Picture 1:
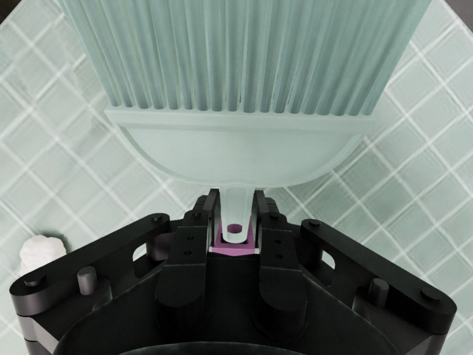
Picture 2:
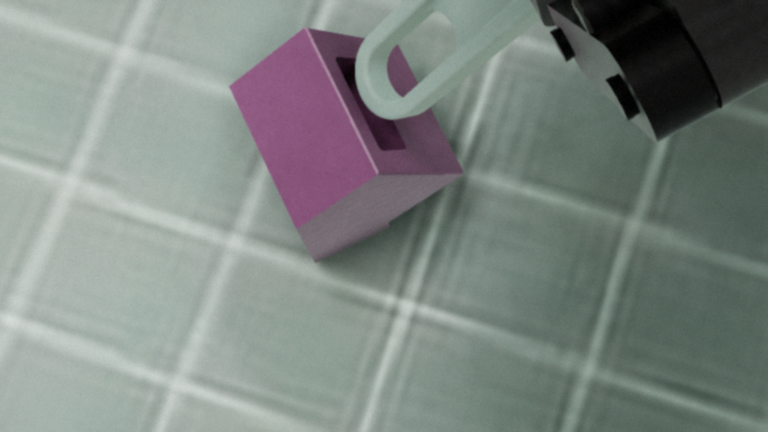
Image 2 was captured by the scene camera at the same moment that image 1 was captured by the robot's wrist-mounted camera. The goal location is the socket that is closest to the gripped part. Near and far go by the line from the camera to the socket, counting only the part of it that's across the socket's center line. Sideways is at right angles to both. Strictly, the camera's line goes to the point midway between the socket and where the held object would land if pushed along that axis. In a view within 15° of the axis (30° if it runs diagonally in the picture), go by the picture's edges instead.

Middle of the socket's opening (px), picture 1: (234, 237)
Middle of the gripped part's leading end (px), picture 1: (234, 239)
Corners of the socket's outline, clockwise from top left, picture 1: (221, 231), (247, 232), (248, 244), (220, 243)
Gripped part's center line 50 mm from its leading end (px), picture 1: (235, 208)
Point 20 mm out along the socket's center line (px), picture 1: (235, 222)
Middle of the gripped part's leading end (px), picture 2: (369, 95)
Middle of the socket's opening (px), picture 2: (371, 103)
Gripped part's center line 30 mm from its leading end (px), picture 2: (457, 18)
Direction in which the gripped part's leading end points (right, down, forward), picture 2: [-0.62, 0.48, 0.63]
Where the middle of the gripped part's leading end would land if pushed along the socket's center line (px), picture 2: (361, 101)
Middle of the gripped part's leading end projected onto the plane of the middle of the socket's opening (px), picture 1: (234, 241)
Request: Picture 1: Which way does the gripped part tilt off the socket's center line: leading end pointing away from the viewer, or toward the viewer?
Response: Away
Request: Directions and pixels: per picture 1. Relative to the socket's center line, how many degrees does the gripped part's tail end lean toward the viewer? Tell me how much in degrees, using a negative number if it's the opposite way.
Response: +12
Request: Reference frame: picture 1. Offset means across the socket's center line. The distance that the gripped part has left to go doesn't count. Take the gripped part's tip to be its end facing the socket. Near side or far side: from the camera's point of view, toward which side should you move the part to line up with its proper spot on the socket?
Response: Far side
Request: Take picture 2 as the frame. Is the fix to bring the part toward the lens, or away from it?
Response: Away from the lens, 3 mm.
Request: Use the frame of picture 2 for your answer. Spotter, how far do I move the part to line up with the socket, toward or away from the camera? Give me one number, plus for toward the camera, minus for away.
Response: -3 mm
